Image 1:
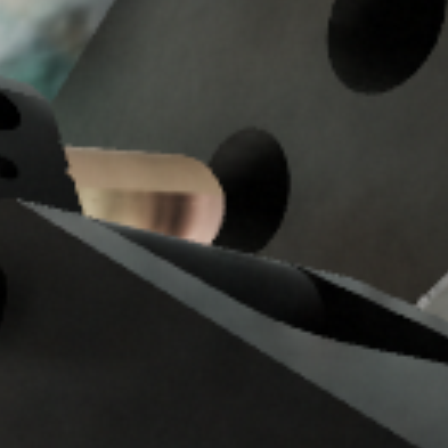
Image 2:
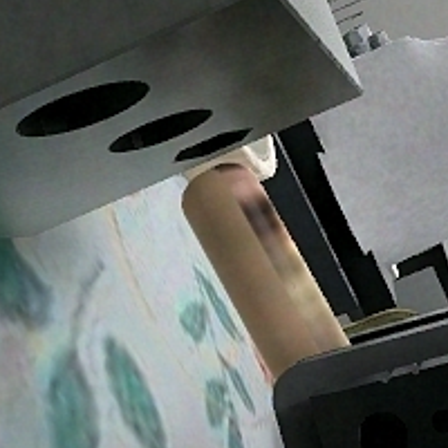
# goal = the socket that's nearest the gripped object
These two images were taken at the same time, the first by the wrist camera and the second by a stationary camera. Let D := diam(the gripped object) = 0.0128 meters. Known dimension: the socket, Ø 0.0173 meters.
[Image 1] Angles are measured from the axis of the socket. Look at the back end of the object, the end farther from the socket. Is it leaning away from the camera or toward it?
Toward it
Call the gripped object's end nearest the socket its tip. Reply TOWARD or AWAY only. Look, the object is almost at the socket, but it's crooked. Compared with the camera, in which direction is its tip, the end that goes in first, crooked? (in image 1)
AWAY
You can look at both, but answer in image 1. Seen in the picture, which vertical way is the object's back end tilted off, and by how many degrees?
Down, 5°
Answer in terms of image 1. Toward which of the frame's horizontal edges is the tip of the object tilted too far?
Toward the top edge
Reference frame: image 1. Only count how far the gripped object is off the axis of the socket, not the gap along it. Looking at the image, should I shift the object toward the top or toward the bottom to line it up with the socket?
Shift it toward the top of the image.
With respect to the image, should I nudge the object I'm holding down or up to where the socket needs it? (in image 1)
up
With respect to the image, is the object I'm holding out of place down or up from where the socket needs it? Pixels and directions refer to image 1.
down
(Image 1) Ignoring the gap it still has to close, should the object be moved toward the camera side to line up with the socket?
No
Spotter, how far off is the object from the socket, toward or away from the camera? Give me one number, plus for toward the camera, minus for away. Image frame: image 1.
+3.8 mm
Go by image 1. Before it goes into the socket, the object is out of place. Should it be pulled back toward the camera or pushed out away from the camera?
Pushed out
